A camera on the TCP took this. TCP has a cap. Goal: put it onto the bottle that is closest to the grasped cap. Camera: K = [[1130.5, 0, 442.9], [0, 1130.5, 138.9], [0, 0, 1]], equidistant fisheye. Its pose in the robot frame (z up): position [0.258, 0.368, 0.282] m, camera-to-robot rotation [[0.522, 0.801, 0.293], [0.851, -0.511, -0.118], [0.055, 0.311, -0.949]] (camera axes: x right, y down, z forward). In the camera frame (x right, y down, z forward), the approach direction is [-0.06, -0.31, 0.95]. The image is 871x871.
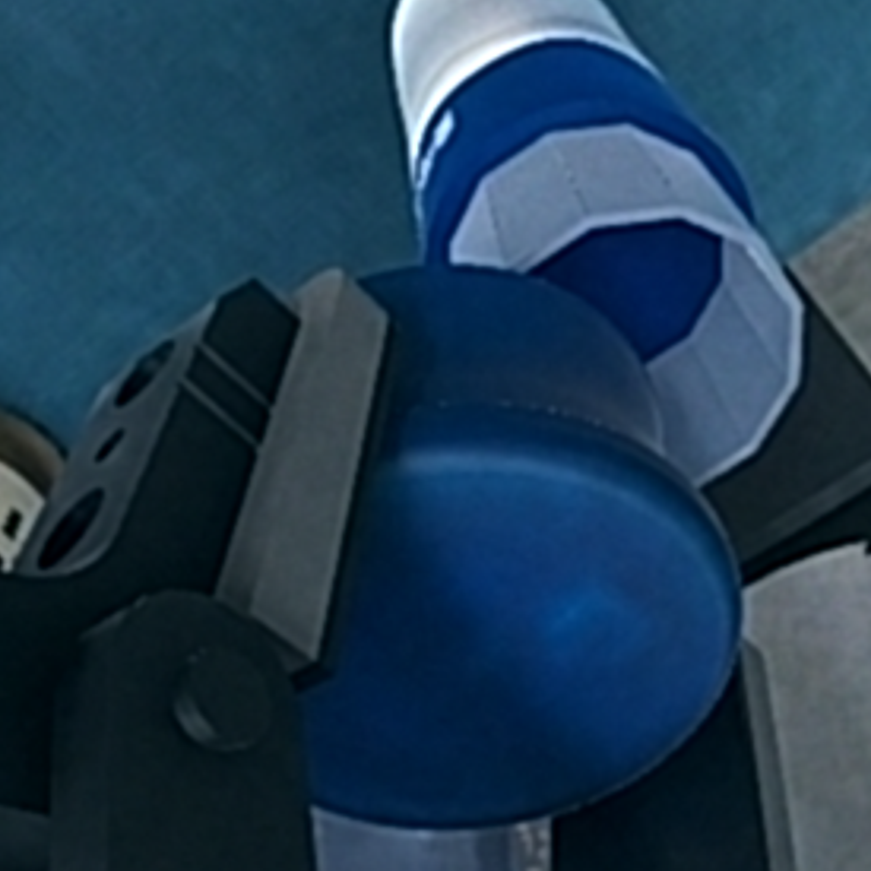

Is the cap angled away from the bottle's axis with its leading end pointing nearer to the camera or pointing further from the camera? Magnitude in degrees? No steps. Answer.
nearer, 0.9 degrees

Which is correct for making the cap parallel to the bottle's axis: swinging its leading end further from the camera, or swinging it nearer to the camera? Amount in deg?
further, 0.9 degrees

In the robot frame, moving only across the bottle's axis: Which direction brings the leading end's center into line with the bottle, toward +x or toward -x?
+x

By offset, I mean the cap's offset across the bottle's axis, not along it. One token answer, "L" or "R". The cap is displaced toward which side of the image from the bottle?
L

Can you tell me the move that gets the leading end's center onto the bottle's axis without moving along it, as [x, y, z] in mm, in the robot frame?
[7.3, 22.0, 0.0]

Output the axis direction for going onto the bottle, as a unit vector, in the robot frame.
[0.00, 0.00, -1.00]

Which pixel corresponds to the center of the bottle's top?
(639, 367)

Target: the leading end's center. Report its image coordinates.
(443, 458)

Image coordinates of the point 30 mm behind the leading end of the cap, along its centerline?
(462, 658)

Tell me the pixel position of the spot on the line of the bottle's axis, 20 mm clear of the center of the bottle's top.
(681, 467)

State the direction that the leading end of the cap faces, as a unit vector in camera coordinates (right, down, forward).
[-0.05, -0.33, 0.94]

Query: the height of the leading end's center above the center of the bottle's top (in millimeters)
9 mm

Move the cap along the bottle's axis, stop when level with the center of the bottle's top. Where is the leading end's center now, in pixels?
(439, 415)
